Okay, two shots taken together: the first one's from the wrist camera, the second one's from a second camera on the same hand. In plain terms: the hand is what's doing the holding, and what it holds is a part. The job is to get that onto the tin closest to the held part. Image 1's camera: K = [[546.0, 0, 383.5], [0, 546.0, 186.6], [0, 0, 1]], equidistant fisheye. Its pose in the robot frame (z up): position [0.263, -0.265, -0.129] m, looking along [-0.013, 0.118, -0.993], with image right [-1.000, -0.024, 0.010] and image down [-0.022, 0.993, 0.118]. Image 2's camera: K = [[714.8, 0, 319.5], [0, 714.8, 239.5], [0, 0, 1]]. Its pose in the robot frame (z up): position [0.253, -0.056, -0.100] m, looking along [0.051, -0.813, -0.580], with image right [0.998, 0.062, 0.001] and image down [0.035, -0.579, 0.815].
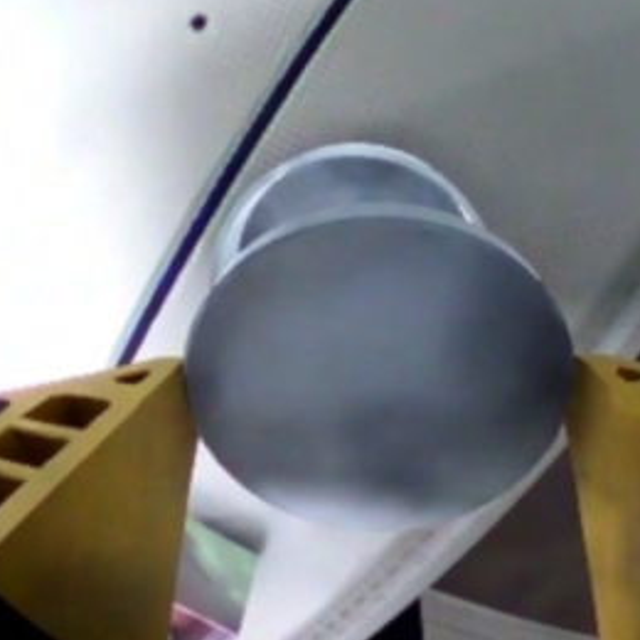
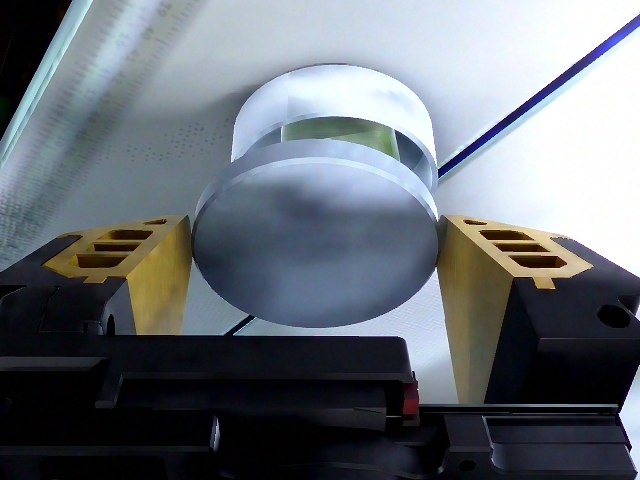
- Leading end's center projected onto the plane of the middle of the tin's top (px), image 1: (378, 332)
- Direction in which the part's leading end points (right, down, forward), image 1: [-0.01, -0.26, 0.97]
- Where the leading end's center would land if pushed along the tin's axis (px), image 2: (316, 167)
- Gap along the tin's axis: 24.9 mm
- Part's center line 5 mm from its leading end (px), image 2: (316, 247)
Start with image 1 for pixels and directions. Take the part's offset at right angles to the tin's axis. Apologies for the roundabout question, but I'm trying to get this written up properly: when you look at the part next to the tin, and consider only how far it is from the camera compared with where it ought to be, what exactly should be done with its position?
Move it closer to the camera
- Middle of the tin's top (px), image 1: (352, 295)
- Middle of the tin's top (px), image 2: (333, 186)
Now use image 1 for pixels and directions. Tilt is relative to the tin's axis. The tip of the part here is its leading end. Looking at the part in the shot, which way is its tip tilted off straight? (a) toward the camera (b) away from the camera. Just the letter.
a
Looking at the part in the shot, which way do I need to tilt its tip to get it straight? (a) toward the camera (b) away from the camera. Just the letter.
b
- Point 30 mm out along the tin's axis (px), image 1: (344, 350)
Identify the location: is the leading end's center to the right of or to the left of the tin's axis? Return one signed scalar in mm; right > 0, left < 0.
6.3
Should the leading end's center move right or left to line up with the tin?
Left
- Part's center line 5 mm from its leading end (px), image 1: (378, 399)
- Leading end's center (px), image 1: (378, 383)
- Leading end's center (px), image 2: (316, 234)
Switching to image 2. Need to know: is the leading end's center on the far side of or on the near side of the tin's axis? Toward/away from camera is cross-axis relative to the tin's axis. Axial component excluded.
Near side
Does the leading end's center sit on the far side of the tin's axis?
No
